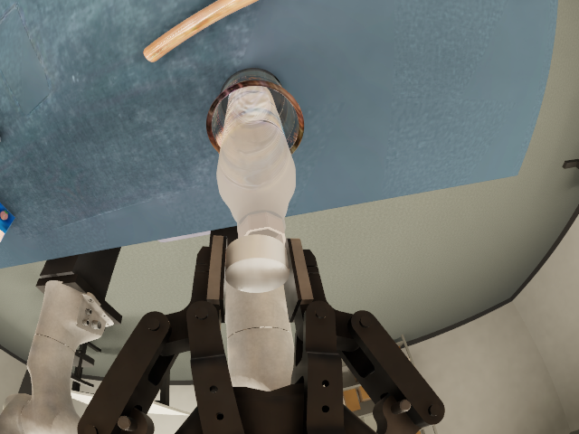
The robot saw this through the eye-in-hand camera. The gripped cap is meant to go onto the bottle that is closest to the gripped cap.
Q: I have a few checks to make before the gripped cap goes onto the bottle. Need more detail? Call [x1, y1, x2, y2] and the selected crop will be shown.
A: [210, 190, 330, 310]
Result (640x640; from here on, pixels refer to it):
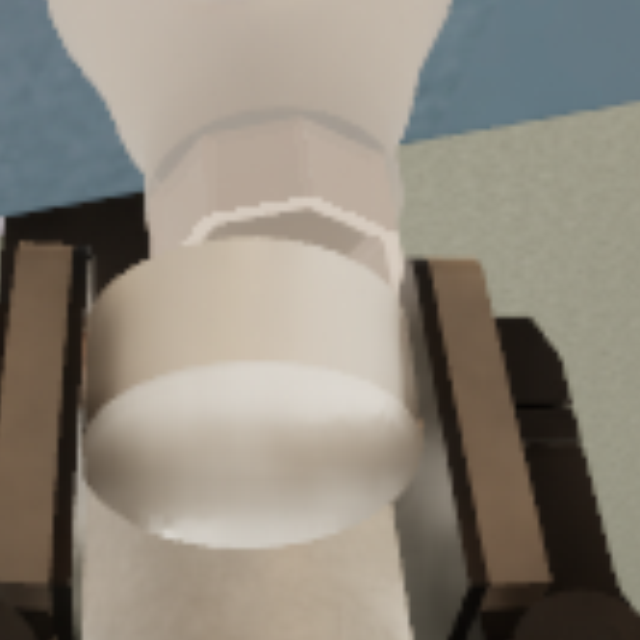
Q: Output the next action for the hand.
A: Swing the gripped cap's tail end 2 degrees right and 3 degrees to the near side, pivoting on its leading end. Move the gripped cap 4 mm right and 2 mm to the near side. Then slide it straight on.
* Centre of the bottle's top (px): (282, 291)
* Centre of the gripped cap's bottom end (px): (246, 344)
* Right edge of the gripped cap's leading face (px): (408, 333)
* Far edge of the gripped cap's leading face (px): (257, 433)
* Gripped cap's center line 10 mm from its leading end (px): (249, 433)
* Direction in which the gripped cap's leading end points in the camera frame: [-0.11, -0.71, 0.70]
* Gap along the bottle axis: 4 mm
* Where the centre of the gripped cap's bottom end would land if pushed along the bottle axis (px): (243, 309)
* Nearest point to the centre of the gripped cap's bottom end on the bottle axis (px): (286, 326)
